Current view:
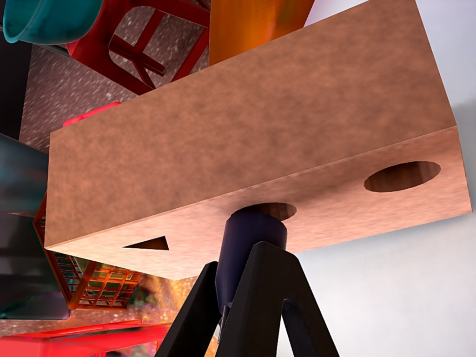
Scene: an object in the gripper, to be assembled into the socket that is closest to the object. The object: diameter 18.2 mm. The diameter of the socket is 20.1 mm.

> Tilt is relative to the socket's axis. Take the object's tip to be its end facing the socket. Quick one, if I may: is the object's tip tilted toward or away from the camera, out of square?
Away

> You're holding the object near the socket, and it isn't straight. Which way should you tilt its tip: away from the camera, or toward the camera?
toward

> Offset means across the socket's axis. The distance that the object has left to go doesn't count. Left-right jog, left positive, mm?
-3 mm

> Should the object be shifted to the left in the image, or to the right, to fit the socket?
It should be shifted to the right.

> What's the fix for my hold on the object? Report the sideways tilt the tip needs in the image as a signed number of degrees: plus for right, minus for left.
-13°

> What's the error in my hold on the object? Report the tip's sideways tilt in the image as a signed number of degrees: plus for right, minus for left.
13°

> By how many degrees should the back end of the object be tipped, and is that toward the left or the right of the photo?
13°, toward the right.

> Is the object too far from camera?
No
